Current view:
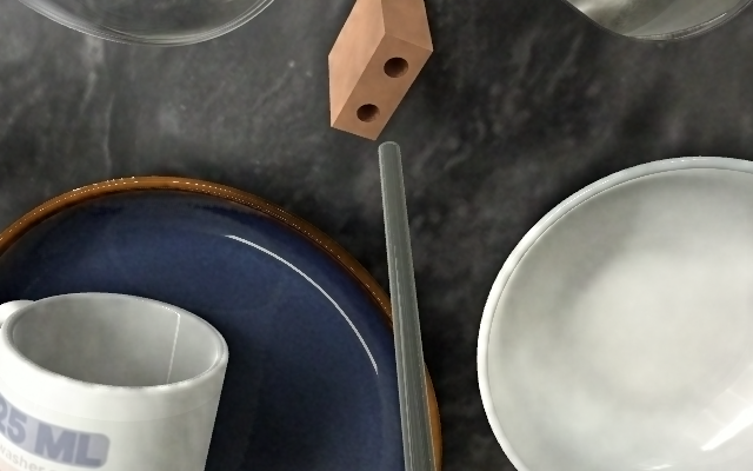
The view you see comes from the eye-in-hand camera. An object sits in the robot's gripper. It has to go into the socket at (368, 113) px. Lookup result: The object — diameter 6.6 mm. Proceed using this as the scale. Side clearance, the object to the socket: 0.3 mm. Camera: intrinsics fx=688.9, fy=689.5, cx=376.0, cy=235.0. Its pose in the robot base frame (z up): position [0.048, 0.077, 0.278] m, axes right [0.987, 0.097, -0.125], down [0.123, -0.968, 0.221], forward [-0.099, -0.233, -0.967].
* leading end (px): (389, 149)
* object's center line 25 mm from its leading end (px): (395, 210)
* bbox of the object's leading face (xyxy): [378, 141, 399, 156]
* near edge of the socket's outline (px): (367, 104)
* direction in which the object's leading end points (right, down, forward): [-0.06, -0.78, 0.63]
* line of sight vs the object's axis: 44°
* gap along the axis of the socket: 8.6 mm
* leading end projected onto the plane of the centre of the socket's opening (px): (386, 130)

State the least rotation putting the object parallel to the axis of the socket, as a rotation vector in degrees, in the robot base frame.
[0, 0, 0]

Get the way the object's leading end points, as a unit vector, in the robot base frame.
[-0.21, 0.60, -0.77]

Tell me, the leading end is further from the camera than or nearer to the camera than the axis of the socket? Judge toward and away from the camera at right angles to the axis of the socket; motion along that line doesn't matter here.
further

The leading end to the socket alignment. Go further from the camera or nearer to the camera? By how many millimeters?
nearer, 7.7 mm

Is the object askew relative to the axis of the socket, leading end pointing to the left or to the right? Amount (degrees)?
0°

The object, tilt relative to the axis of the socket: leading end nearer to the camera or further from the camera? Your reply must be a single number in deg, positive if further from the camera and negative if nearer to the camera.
0

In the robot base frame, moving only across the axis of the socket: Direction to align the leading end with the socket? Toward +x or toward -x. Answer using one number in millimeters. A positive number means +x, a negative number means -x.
-5.6
